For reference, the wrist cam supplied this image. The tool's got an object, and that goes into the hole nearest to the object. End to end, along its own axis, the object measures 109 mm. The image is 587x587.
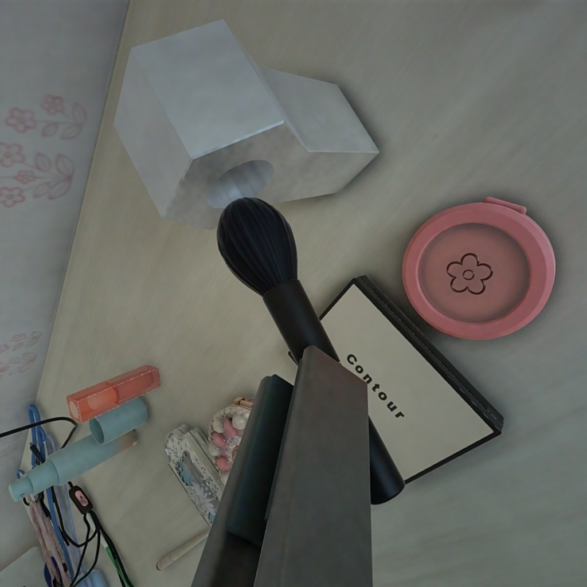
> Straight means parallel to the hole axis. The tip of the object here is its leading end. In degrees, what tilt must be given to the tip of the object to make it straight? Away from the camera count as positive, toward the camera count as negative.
-8°
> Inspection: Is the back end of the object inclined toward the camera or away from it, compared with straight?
The back end is inclined 8° toward the camera.
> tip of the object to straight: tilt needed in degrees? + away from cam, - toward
-8°
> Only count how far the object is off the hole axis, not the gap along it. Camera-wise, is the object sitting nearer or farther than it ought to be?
farther
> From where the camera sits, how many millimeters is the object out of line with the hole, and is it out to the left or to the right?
5.0 mm, to the left
